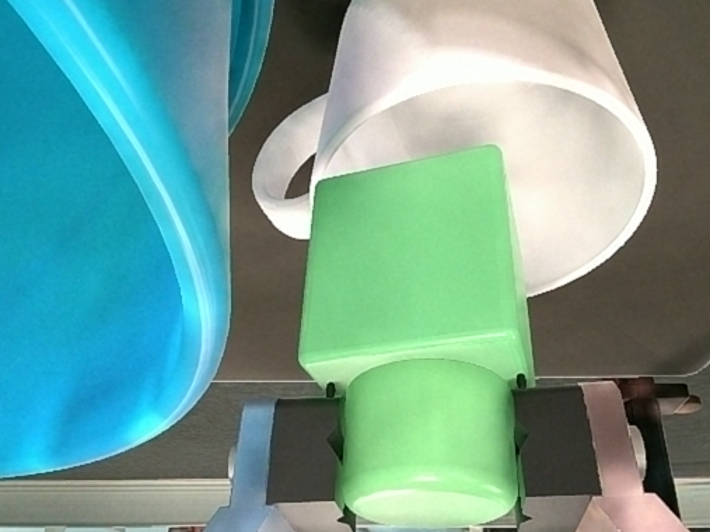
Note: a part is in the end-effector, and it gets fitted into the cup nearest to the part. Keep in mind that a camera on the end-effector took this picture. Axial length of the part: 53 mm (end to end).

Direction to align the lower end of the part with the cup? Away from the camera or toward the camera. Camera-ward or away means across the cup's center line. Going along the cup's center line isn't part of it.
away
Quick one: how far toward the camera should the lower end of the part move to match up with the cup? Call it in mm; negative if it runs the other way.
-3.2
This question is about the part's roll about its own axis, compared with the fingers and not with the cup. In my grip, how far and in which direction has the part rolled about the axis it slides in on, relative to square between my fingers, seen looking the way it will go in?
10.0° counterclockwise
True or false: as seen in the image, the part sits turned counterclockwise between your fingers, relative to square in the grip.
True
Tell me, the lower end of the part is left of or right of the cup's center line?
left
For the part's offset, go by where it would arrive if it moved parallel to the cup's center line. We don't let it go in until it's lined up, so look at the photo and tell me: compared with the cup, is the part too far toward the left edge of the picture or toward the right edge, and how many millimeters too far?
Toward the left edge, 9.2 mm
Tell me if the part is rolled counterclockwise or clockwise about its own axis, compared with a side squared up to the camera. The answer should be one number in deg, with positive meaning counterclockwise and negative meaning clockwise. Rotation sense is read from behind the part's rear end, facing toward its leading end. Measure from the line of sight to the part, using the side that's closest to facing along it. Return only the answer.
13.0
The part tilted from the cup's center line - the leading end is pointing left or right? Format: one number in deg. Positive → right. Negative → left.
0.6
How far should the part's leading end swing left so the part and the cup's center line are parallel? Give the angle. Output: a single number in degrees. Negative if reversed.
0.6
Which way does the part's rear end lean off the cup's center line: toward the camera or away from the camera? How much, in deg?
toward, 0.9°
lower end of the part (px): (425, 220)
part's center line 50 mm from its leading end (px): (428, 490)
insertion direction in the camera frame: [0.01, -0.88, 0.47]
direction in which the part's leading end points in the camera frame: [0.03, -0.87, 0.49]
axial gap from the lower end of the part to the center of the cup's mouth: 3.2 mm
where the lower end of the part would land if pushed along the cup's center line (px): (424, 206)
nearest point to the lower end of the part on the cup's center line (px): (476, 227)
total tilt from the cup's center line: 1.1°
